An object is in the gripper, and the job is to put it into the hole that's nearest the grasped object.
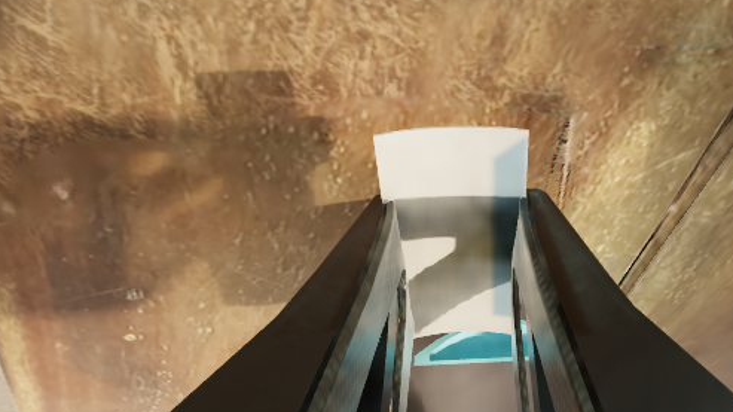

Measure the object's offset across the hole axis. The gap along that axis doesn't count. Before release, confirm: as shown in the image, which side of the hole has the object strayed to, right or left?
Left
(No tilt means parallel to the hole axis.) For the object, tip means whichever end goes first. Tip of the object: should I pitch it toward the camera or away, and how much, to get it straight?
Away, 3°
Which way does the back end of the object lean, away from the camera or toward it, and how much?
Away from the camera, 3 degrees.
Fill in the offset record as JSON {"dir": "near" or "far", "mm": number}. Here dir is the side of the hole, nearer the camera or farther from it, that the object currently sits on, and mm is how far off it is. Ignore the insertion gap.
{"dir": "near", "mm": 1}
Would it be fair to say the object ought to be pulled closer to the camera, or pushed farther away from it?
pushed
